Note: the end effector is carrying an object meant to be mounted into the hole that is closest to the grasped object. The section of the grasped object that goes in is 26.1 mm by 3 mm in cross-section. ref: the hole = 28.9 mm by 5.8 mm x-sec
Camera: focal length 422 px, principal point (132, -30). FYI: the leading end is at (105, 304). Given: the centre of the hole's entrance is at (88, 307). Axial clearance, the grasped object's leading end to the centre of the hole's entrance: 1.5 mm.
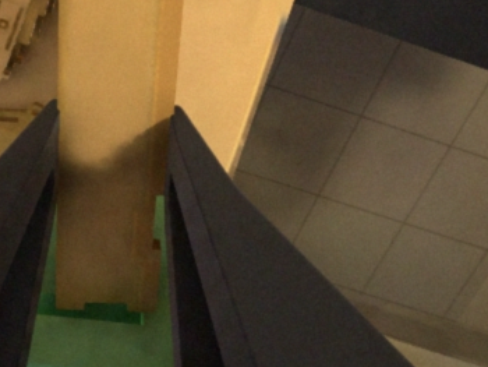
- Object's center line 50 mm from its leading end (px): (114, 137)
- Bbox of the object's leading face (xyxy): [55, 297, 156, 312]
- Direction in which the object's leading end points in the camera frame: [-0.05, 0.97, 0.25]
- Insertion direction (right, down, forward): [-0.06, 0.97, 0.23]
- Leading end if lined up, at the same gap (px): (88, 303)
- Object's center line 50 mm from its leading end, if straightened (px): (115, 135)
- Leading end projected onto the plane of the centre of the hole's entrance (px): (105, 309)
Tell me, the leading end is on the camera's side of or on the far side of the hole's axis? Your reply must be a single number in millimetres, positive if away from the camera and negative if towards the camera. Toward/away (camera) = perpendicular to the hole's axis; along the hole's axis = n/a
-0.3
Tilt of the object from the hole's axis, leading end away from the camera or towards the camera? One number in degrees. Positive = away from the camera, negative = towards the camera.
+1
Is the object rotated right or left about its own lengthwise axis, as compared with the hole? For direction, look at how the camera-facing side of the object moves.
Right
